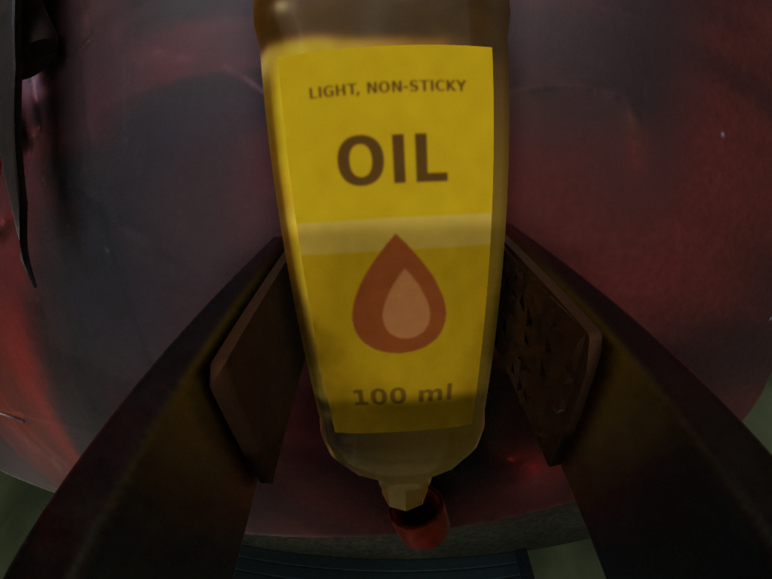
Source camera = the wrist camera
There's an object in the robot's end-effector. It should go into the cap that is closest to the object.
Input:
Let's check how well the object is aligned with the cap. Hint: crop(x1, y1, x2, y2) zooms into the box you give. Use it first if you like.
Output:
crop(290, 369, 500, 579)
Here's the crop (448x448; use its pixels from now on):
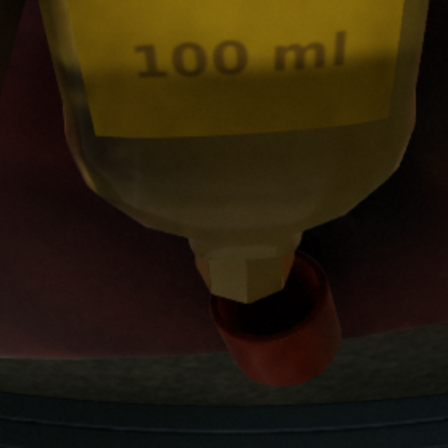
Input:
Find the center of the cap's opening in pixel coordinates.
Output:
(267, 292)
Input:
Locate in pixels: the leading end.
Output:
(245, 262)
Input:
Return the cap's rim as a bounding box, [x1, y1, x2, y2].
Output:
[217, 251, 318, 335]
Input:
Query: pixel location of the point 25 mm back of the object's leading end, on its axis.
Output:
(241, 173)
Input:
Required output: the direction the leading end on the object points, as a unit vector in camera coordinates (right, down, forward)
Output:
[0.05, 0.88, 0.46]
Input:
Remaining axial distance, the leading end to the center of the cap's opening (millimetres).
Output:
8 mm
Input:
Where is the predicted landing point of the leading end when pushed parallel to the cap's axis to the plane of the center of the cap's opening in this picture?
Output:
(254, 286)
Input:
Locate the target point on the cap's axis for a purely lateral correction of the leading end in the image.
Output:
(258, 269)
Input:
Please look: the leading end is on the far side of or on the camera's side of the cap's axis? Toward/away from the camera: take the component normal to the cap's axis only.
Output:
Far side
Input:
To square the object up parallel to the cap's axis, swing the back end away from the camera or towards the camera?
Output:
Away
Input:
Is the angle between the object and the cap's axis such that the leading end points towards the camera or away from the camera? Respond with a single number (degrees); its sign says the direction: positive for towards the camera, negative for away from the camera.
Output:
-6.2
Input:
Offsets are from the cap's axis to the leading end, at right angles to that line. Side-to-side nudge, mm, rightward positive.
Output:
2 mm
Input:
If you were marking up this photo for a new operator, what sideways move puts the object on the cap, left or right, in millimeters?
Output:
Right, 2 mm
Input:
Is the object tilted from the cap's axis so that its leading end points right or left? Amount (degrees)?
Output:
9.6° left
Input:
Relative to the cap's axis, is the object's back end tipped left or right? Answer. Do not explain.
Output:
Right
